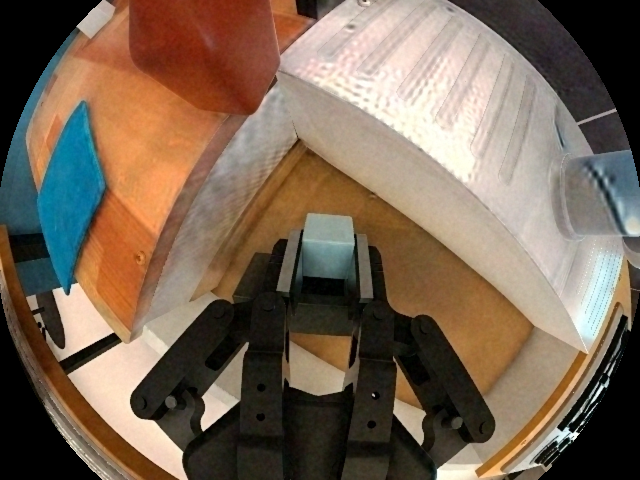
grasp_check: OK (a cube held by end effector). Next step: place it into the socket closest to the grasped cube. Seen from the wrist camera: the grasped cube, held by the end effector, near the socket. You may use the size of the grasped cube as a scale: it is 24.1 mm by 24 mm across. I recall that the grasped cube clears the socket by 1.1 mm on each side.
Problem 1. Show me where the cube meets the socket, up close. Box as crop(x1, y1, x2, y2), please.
crop(270, 180, 400, 310)
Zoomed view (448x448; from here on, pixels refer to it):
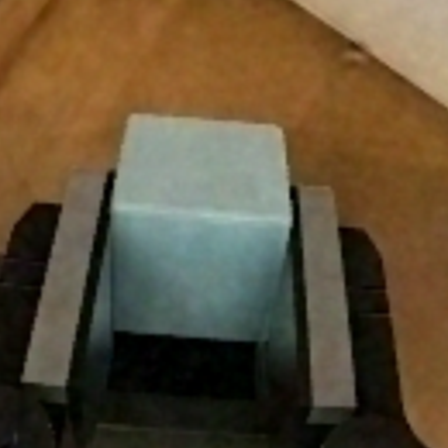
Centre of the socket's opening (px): (184, 338)
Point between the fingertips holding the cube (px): (196, 253)
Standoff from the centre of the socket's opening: 7 mm
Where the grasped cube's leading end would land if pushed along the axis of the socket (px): (189, 320)
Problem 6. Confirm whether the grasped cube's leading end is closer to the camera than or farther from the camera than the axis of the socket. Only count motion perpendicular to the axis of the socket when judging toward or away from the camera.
Farther
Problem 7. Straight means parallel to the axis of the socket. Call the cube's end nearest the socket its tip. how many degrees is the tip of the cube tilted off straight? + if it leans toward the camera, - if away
-7°
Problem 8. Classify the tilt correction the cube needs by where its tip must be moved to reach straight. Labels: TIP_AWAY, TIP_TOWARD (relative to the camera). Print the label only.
TIP_TOWARD
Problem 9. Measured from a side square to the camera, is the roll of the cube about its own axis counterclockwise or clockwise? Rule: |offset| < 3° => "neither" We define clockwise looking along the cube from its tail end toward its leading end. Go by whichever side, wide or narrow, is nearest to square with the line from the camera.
neither
